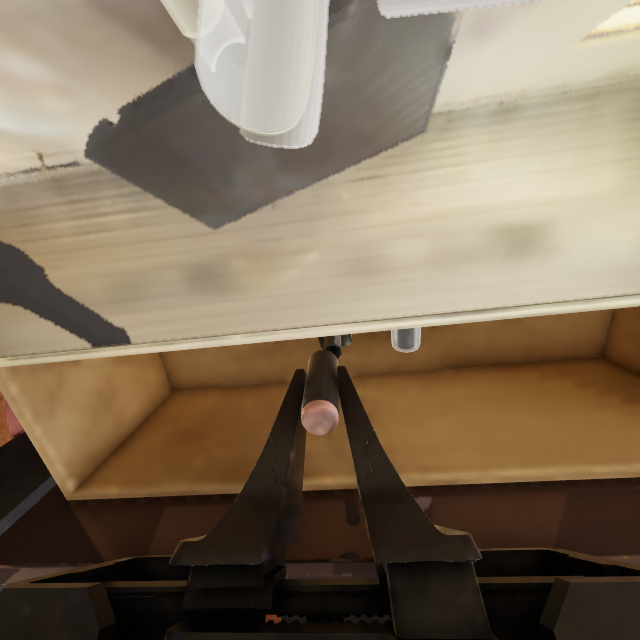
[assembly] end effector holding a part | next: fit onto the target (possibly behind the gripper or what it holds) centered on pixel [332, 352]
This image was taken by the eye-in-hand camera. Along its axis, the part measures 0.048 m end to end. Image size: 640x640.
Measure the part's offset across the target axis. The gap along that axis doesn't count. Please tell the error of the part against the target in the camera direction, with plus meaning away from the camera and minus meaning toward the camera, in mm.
-4.9 mm
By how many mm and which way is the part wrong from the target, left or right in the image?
5.1 mm left
